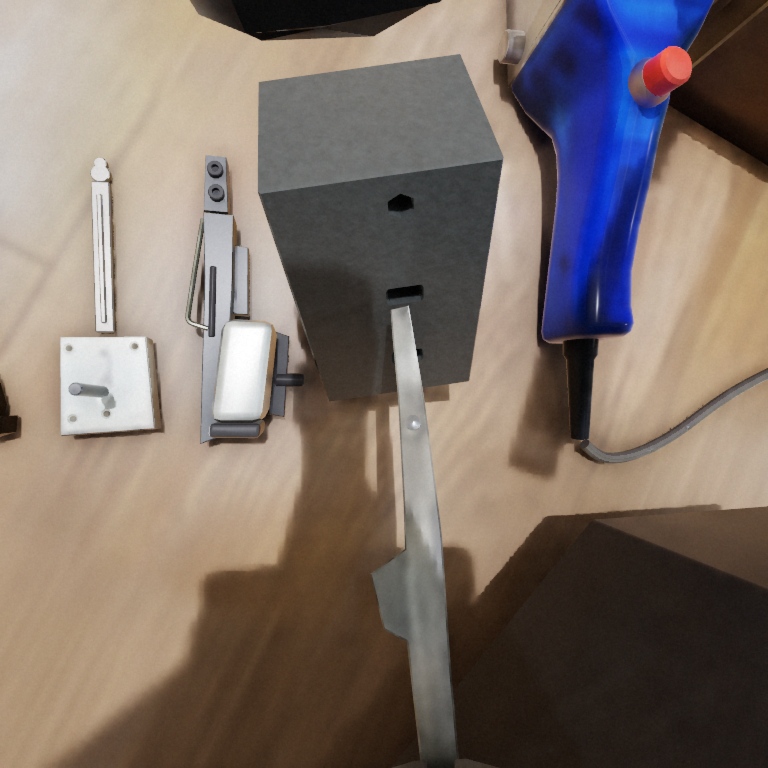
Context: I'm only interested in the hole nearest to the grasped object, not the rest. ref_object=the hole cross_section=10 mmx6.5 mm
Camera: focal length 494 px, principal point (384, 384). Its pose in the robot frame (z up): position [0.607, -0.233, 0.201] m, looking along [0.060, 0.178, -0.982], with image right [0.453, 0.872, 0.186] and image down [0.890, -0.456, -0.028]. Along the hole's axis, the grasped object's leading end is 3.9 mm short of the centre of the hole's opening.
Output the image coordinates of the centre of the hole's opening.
(404, 295)

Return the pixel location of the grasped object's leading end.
(399, 308)

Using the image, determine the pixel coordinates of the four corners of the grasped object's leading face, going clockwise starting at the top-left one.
(390, 306), (408, 304), (409, 309), (390, 311)

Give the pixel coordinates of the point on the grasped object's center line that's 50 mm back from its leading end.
(418, 498)

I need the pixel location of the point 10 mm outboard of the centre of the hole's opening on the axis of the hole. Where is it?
(410, 324)

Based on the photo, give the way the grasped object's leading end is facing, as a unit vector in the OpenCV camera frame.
[-0.07, -0.91, 0.40]

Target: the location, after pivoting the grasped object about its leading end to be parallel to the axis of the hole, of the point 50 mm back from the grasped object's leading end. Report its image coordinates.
(434, 488)

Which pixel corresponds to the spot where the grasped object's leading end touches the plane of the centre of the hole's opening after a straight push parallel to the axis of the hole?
(397, 297)

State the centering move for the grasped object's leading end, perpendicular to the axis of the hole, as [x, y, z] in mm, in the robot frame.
[0.5, 1.8, 0.6]

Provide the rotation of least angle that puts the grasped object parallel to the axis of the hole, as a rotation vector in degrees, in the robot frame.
[-5, -7, 2]

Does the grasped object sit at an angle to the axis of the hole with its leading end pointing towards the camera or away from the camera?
towards

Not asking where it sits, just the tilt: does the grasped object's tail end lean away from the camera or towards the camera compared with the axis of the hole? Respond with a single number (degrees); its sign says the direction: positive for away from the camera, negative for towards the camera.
8

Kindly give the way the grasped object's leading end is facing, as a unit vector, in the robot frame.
[-0.82, 0.43, -0.38]

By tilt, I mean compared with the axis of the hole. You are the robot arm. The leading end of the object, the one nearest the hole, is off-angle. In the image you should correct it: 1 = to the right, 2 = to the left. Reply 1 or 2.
2

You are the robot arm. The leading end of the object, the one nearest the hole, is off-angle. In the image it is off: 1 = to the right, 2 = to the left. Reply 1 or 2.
1
